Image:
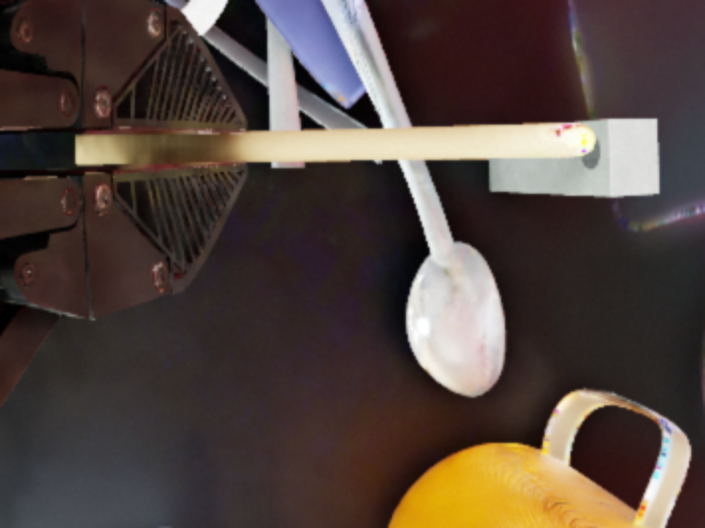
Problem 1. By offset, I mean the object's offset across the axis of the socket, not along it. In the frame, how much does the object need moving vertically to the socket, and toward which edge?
3 mm, toward the bottom edge
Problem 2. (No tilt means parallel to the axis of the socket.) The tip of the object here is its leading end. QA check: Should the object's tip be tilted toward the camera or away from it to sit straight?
The tip should be tilted 3° away from the camera.
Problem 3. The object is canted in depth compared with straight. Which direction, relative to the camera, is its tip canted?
Toward the camera
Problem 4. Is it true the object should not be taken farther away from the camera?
No
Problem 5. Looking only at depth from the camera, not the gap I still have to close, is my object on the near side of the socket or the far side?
It's on the near side.
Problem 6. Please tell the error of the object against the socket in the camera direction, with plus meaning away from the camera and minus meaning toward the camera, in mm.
-9 mm
